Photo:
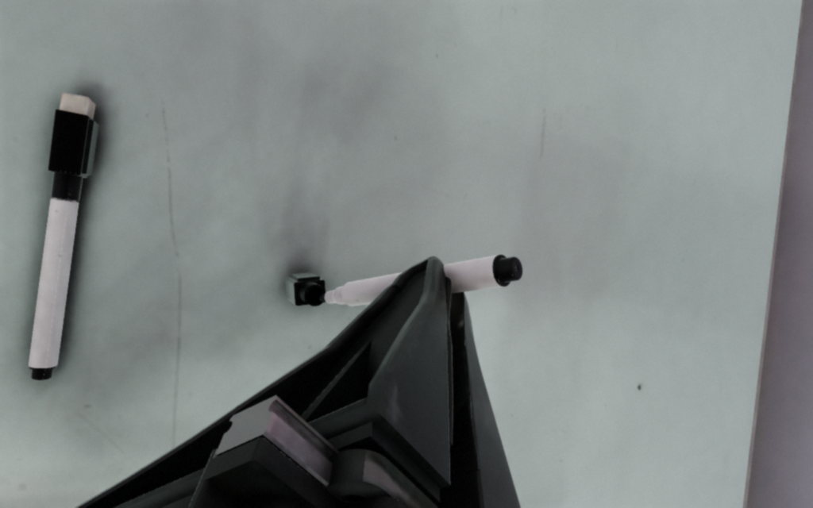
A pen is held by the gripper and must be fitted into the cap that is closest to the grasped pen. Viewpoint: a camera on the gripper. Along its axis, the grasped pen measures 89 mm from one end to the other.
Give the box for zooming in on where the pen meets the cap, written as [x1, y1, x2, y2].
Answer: [280, 250, 380, 350]
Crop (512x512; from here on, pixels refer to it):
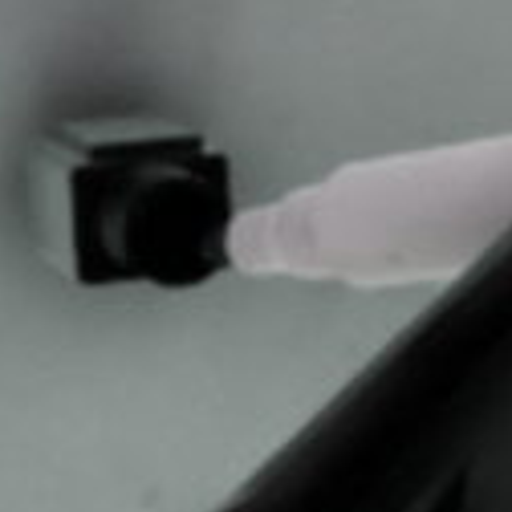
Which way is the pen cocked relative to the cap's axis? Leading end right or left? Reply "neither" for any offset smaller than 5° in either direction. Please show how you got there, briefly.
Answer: Leading end at (208, 248)
30 mm back along its center line: (469, 208)
If it were straight, that would be at (310, 305)
The difference has a component of 173.7 px right
At about 13.93 px/mm, that's 173.7 / 13.93 = 12.5 mm
Its rear end leans asin(12.5 / 30) = 25° that way, so its leading end points left
Answer: Left
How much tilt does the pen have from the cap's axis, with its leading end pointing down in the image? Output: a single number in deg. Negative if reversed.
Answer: 11
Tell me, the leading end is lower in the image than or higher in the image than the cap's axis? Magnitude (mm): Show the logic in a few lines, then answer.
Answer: Leading end at (208, 248), cap at (179, 232)
Gap along the axis ≈ 9.9 mm
Pushed straight in, it lands at (181, 233)
Its miss has a component of 1.0 px down in the image
Scale that way ≈ 12.04 px/mm
Offset = 1.0 / 12.04 = 0.1 mm
Answer: Lower, 0.1 mm
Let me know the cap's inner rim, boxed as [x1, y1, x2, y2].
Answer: [134, 188, 223, 277]
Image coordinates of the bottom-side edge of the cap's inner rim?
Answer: (179, 277)
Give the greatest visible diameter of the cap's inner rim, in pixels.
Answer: 91 px
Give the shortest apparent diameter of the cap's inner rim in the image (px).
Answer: 87 px
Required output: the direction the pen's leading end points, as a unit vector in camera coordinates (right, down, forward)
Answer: [-0.73, 0.16, 0.66]
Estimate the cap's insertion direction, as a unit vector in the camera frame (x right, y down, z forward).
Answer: [-0.39, -0.04, 0.92]
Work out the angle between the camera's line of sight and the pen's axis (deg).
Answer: 38°
